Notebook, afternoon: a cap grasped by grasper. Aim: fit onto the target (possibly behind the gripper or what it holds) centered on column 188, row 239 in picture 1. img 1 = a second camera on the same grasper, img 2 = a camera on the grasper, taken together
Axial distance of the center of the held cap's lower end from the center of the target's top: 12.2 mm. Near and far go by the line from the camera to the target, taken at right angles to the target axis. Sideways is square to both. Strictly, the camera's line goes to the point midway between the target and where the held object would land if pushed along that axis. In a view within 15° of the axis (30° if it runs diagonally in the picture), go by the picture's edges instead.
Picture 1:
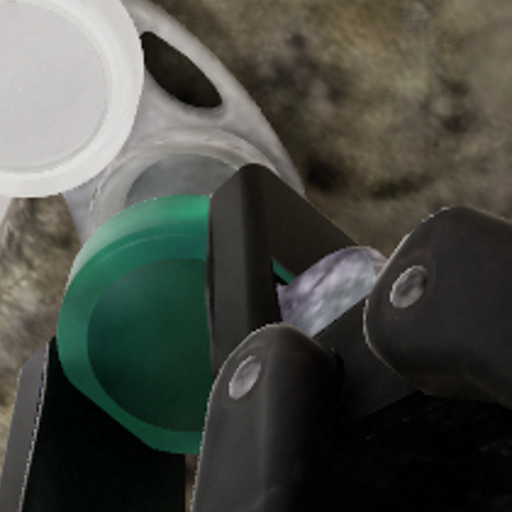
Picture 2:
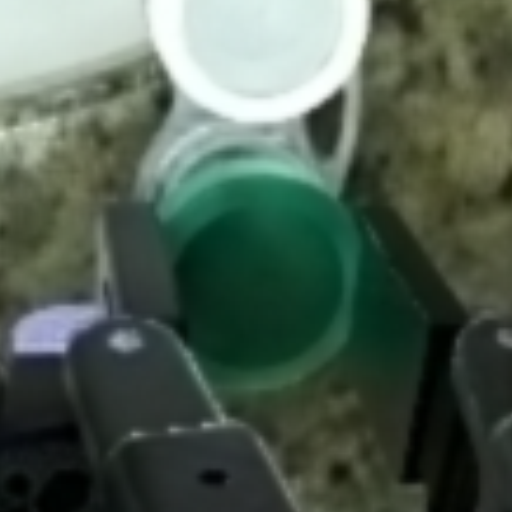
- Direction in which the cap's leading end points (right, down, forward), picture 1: [0.09, -0.32, 0.94]

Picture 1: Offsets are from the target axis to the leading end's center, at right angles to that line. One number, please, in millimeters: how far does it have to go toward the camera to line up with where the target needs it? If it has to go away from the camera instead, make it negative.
+2.3 mm

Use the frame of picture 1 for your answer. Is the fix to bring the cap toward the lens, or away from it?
Toward the lens, 2.3 mm.
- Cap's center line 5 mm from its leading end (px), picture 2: (252, 277)
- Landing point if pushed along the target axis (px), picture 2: (231, 235)
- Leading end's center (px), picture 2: (246, 264)
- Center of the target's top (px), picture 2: (240, 220)
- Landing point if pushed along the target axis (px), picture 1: (196, 256)
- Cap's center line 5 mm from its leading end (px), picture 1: (188, 327)
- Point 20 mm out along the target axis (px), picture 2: (266, 268)

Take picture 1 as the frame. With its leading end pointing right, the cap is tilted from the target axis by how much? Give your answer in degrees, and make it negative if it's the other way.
0.2

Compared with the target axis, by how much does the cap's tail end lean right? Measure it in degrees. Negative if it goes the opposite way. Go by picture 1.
-0.2
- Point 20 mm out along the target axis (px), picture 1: (178, 322)
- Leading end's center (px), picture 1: (191, 305)

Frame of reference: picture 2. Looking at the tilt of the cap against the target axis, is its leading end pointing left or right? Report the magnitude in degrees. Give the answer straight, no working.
Right, 0.3 degrees
